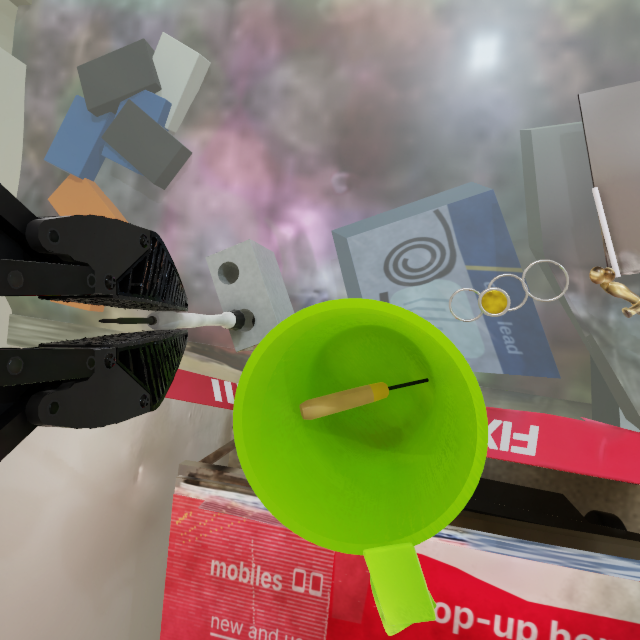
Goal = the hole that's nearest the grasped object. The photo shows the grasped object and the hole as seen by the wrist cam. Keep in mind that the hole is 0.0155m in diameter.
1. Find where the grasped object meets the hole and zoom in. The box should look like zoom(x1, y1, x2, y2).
zoom(150, 270, 250, 370)
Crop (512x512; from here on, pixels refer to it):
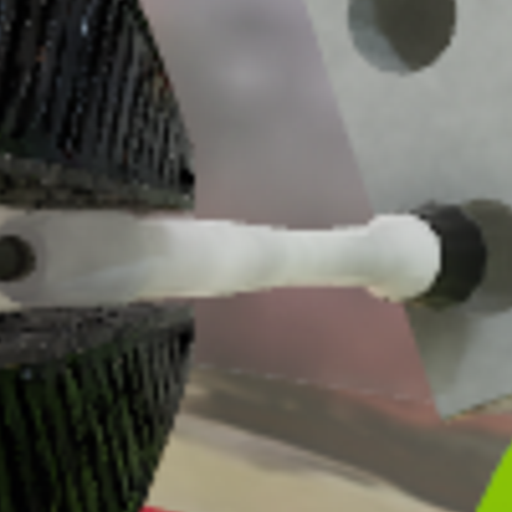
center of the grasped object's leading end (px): [439, 256]
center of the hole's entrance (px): [481, 258]
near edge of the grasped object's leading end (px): [491, 258]
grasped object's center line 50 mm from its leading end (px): [260, 257]
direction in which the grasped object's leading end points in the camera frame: [0.18, 0.00, 0.98]
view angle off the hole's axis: 22°
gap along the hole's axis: 3 mm
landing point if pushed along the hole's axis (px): [449, 256]
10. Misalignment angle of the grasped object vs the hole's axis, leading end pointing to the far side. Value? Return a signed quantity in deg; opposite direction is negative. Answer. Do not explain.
+1
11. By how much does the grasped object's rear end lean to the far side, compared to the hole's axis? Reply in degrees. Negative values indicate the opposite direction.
-1
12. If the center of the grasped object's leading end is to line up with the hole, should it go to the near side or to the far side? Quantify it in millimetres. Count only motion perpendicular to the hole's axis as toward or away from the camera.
near side, 4 mm
